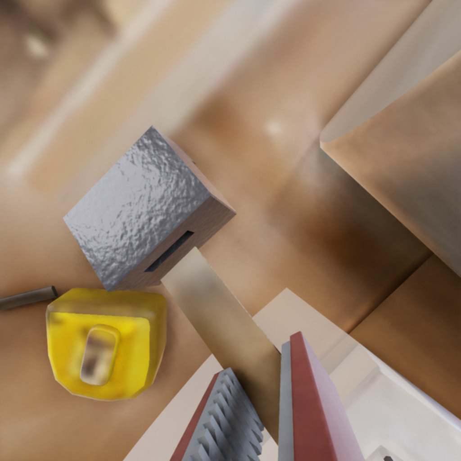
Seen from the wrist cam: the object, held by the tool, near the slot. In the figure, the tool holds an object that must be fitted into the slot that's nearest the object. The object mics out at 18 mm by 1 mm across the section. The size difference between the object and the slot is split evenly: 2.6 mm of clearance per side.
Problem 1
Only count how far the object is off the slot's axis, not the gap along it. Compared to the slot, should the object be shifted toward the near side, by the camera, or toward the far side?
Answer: Toward the far side, 3.6 mm.
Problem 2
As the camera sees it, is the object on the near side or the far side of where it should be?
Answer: the near side
